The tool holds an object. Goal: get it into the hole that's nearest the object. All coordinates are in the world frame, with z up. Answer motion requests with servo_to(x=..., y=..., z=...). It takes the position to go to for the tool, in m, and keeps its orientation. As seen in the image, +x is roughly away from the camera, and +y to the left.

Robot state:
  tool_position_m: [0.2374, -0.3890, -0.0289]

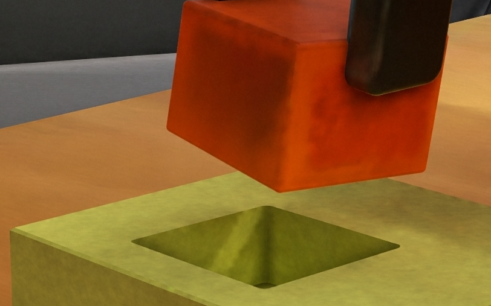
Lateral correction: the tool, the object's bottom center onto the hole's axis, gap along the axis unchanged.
servo_to(x=0.2316, y=-0.3826, z=-0.0289)
